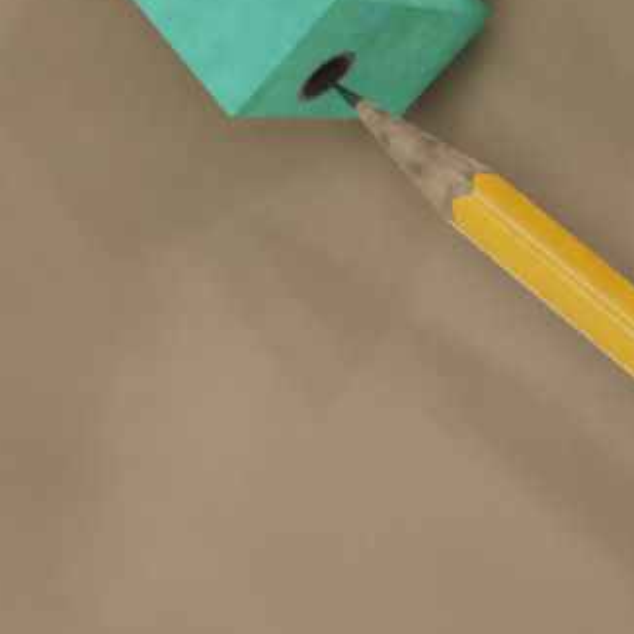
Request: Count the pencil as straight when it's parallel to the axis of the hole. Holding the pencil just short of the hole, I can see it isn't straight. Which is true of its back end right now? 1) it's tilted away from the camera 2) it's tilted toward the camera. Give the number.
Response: 2
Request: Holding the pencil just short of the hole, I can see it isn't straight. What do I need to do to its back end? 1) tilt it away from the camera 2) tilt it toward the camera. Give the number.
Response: 1
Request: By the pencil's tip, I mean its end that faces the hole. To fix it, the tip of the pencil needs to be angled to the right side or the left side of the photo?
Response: It needs to be angled to the right side.
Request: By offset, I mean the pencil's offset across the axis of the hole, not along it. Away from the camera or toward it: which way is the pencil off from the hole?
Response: toward
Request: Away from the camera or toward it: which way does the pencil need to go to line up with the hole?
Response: away
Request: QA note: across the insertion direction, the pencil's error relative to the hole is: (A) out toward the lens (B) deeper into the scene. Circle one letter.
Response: A
